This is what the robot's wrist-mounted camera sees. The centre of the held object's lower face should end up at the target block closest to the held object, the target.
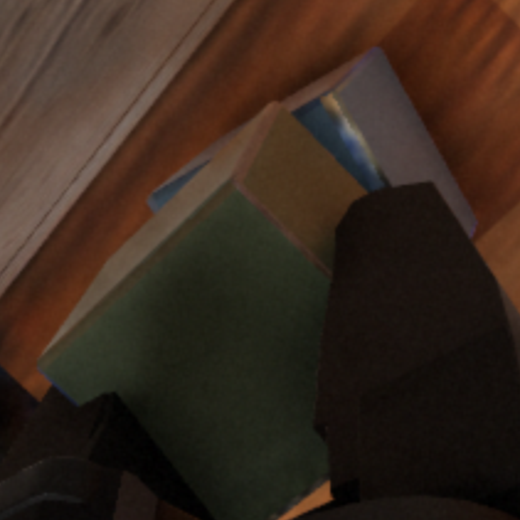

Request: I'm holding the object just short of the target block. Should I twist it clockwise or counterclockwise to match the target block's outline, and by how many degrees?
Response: Clockwise, 12 degrees.

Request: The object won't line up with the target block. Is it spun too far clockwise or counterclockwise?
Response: It's spun 12° too far counterclockwise.

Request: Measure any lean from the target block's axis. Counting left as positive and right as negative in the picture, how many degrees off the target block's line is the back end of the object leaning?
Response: -8°

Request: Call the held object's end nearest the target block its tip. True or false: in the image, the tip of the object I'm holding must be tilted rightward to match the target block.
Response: True

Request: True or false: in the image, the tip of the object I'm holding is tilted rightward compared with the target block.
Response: False

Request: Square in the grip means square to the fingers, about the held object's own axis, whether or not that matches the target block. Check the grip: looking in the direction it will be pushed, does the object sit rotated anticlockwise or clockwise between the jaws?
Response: It sits rotated anticlockwise between the jaws.
